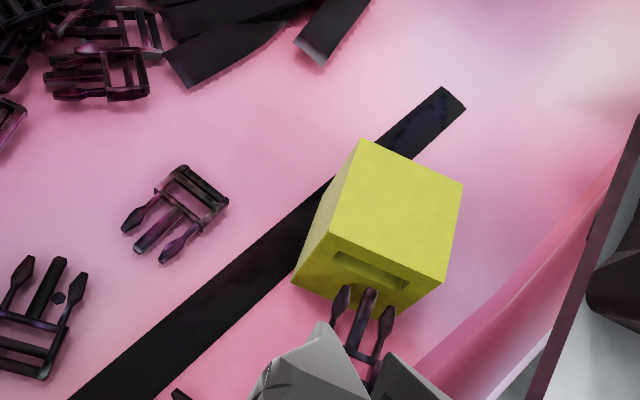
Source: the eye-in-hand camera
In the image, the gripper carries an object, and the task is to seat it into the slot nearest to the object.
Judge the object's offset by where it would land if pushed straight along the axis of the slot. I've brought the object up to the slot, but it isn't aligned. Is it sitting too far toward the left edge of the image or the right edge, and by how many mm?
The right edge, 2.2 mm

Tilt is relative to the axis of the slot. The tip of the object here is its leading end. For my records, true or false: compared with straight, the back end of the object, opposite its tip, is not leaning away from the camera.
False

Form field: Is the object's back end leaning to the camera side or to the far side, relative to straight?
The back end leans 16° to the far side.

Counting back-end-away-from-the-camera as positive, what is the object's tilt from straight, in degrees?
16 degrees

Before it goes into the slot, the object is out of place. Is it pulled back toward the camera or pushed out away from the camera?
Pushed out

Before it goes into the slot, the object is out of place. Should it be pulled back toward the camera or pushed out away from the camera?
Pulled back

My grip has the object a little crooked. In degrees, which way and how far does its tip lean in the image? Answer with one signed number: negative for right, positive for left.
-5°

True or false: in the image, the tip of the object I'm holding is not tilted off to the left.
True
